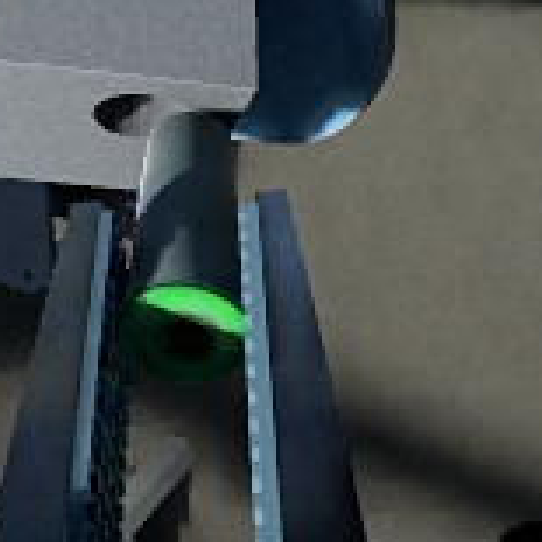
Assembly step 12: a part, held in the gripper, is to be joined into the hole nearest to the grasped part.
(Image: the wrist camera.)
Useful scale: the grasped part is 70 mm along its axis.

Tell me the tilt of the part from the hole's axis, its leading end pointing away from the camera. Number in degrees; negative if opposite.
39
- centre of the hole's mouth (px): [142, 116]
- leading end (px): [190, 145]
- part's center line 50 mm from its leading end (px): [184, 272]
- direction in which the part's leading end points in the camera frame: [0.01, -0.53, 0.85]
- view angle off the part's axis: 26 deg
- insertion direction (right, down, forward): [0.01, -0.94, 0.33]
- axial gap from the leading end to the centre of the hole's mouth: 6.6 mm
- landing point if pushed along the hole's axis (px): [191, 119]
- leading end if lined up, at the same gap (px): [141, 143]
